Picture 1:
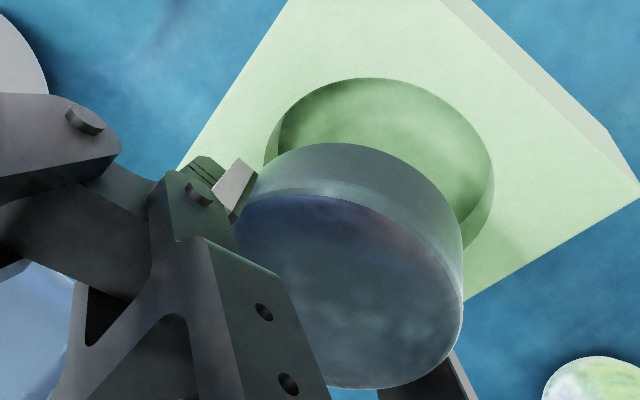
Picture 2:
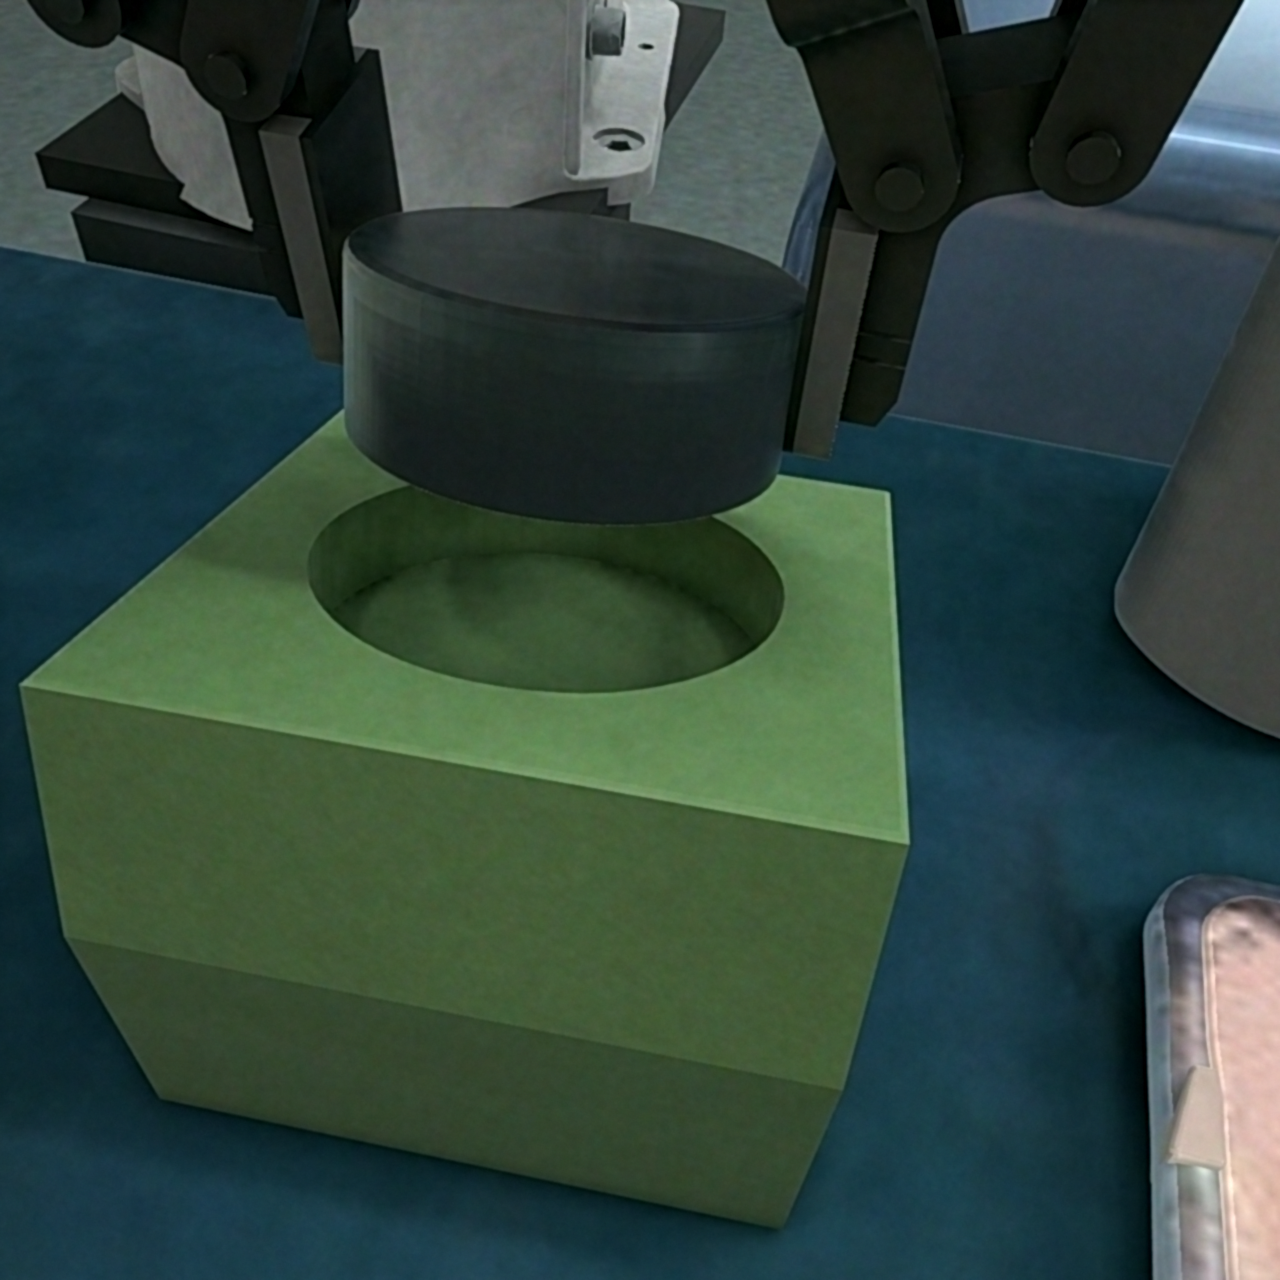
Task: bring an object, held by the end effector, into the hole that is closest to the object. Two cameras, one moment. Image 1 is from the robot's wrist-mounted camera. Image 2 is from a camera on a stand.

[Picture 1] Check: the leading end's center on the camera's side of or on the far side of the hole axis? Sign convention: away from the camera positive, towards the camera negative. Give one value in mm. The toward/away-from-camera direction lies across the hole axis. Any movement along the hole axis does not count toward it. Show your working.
Picture 1: leading end at (345, 243), hole at (372, 190)
Picture 2: leading end at (565, 433), hole at (550, 565)
Let g be the gap along the axis, d the offset away from picture 1's camera, and s the offset to the right in picture 1
s ≈ -3.1 mm
In picture 1 it looks 15.7 mm out along the axis: 0.55 g + 0.83 d + 0.02 s = 15.7
In picture 2 it looks 18.6 mm out along the axis: 0.89 g + 0.43 d - 0.12 s = 18.6
Solving: g = 16.6 mm, d = 8.0 mm
Answer: 8.0

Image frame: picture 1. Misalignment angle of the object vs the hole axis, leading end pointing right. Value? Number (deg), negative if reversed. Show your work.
Leading end at (345, 243)
20 mm back along its center line: (328, 294)
If it were straight, that would be at (330, 295)
The difference has a component of 2.1 px left
At about 4.21 px/mm, that's 2.1 / 4.21 = 0.5 mm
Its back end leans asin(0.5 / 20) = 1° that way, so its leading end points right
Answer: 1

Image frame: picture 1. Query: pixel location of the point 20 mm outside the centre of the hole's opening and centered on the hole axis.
(361, 232)

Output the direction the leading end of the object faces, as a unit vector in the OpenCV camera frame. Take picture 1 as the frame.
[0.26, -0.54, 0.80]

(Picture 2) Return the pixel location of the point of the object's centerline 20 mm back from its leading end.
(579, 291)

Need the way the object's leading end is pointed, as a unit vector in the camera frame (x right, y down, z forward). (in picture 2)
[-0.13, 0.86, 0.49]

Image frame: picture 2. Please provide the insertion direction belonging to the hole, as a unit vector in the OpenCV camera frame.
[-0.10, 0.86, 0.49]

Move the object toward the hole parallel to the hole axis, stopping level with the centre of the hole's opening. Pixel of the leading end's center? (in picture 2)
(557, 540)

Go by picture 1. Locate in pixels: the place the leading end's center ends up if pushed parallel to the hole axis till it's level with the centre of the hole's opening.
(356, 208)

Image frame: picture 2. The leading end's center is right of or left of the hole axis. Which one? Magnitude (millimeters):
right, 0.8 mm

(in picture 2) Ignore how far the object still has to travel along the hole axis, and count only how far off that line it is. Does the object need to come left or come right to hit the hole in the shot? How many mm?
Left, 0.8 mm
